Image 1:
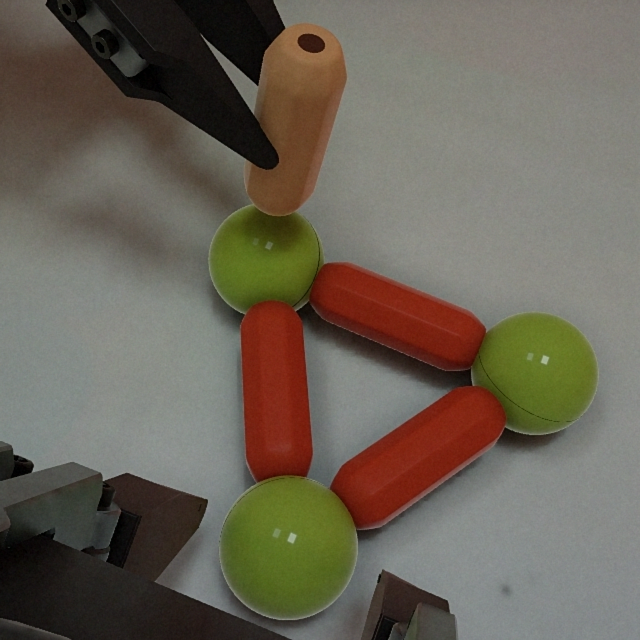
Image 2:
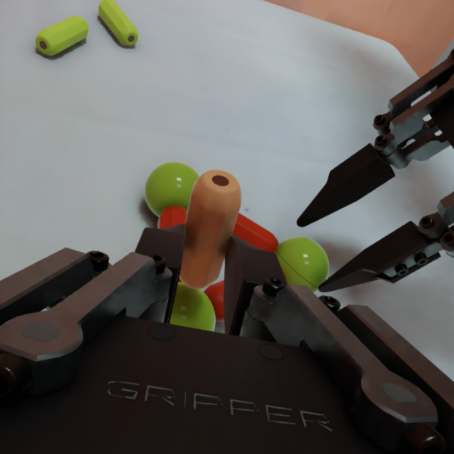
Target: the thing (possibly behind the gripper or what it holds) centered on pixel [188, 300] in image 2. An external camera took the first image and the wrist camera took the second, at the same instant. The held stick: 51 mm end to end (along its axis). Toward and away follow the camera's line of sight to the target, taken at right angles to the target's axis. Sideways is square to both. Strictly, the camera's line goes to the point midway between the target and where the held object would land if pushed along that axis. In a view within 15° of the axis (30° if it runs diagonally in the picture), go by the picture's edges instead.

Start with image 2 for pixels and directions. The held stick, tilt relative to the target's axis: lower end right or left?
right
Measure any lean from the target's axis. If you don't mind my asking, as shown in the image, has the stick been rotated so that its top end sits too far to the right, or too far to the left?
Its top end sits 9.5° too far to the left.
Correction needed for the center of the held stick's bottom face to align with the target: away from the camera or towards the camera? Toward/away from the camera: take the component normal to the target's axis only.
towards
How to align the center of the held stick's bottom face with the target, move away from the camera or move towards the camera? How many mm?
1.5 mm towards
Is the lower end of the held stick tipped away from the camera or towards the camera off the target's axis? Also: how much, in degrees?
2.6° towards
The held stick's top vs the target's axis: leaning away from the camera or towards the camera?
away
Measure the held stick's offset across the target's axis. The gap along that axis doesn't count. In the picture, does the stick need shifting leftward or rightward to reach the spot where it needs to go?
It needs shifting rightward.
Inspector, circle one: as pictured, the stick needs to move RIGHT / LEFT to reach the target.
Right
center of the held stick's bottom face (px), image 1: (274, 198)
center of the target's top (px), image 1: (265, 228)
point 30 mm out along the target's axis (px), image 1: (263, 158)
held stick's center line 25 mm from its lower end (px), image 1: (290, 130)
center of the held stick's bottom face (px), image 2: (195, 278)
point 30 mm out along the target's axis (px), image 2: (211, 259)
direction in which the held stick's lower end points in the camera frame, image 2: [-0.22, 0.73, 0.65]
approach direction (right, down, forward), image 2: [-0.35, 0.64, 0.69]
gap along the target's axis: 13.7 mm
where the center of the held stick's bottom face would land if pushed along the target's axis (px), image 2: (185, 295)
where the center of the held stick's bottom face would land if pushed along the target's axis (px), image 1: (275, 227)
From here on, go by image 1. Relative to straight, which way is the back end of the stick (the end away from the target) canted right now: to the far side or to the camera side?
Far side
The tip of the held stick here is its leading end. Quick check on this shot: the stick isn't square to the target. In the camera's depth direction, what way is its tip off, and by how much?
Toward the camera, 3.6°
